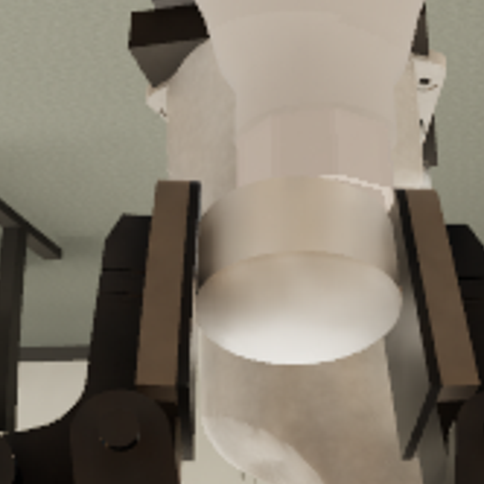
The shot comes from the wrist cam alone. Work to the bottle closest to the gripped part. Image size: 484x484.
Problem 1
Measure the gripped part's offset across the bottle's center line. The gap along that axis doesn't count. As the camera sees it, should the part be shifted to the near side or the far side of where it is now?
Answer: the near side
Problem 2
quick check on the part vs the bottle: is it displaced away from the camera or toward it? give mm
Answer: away from the camera, 2.2 mm
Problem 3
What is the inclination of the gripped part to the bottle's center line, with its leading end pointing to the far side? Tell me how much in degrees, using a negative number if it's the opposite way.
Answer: 17
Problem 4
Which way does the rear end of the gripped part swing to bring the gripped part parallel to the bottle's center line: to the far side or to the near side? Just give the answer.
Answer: far side
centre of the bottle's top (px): [318, 208]
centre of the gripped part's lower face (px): [294, 240]
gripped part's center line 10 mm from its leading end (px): [297, 294]
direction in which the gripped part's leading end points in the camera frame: [-0.11, -0.71, 0.70]
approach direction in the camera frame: [-0.08, -0.88, 0.46]
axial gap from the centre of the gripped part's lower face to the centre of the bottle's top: 4.4 mm
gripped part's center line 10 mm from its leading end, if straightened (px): [297, 303]
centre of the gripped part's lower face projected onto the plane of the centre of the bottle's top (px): [293, 214]
